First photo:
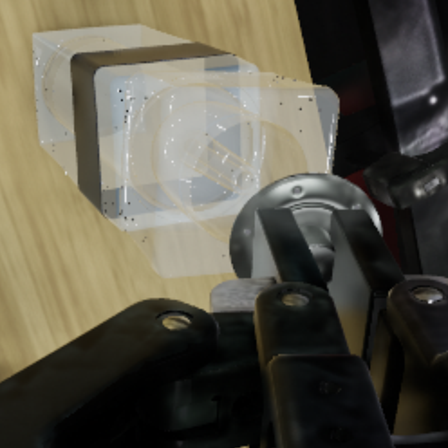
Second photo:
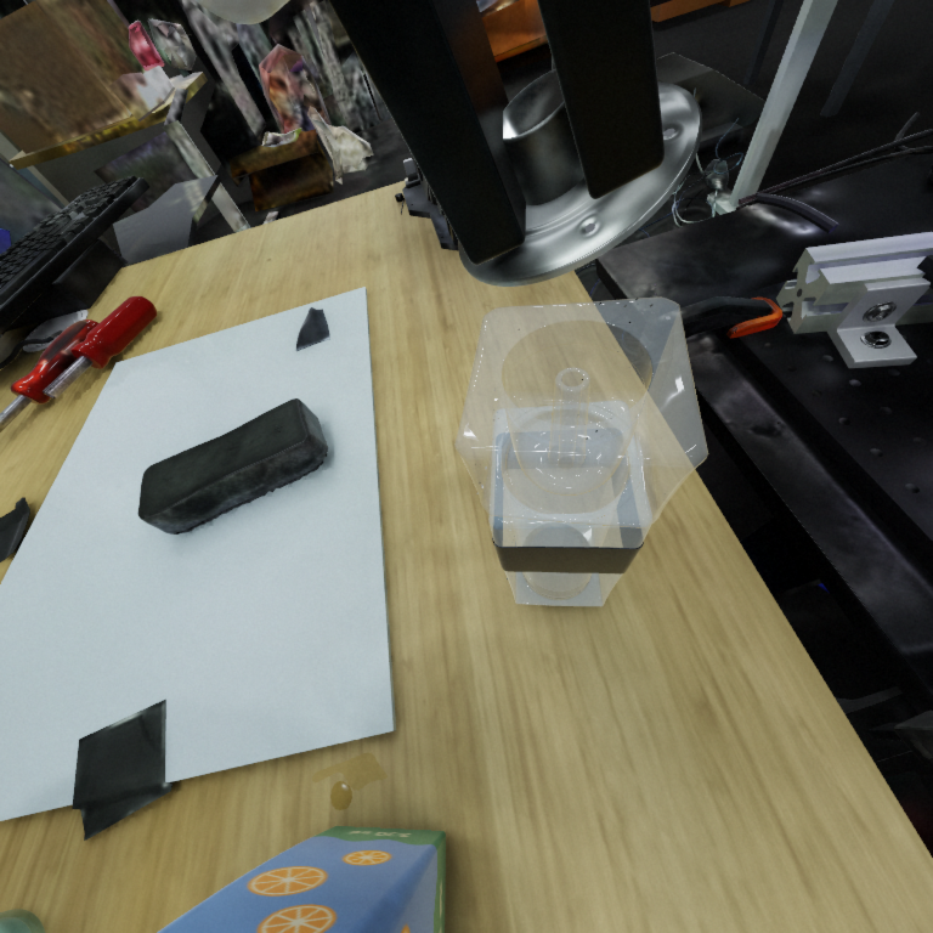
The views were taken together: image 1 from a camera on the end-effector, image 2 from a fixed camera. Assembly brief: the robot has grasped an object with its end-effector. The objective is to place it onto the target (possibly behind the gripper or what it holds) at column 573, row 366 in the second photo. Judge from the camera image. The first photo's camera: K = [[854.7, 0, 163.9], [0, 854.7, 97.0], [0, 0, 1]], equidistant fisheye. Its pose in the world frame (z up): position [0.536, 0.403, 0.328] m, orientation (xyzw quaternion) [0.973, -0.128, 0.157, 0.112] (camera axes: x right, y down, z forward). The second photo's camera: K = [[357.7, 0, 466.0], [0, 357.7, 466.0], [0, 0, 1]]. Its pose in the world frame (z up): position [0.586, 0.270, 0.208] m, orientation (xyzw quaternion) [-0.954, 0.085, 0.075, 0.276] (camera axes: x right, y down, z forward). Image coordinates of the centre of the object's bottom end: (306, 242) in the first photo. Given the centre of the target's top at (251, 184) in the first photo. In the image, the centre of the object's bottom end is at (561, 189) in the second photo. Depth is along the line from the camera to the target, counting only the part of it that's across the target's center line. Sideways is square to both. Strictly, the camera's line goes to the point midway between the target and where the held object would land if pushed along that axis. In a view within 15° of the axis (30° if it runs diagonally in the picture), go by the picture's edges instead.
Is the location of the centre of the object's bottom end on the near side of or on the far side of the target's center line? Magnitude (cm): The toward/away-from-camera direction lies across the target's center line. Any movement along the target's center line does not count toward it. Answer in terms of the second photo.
near side, 0.27 cm
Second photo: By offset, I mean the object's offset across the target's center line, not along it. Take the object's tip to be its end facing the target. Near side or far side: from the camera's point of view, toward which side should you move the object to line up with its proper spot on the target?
Far side
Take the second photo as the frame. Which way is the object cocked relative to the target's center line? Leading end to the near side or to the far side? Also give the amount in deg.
far side, 10 degrees
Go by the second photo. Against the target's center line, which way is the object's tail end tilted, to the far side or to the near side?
near side
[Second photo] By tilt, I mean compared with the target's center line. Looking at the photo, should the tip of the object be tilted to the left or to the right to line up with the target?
To the left.
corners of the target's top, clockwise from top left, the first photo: (166, 88), (343, 89), (324, 266), (154, 281)
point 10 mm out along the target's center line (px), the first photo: (270, 196)
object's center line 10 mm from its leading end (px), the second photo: (533, 104)
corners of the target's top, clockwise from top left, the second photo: (483, 305), (679, 292), (714, 462), (451, 452)
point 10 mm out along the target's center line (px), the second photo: (576, 328)
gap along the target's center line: 3.45 cm
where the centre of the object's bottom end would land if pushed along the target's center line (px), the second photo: (556, 376)
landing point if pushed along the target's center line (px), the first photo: (237, 195)
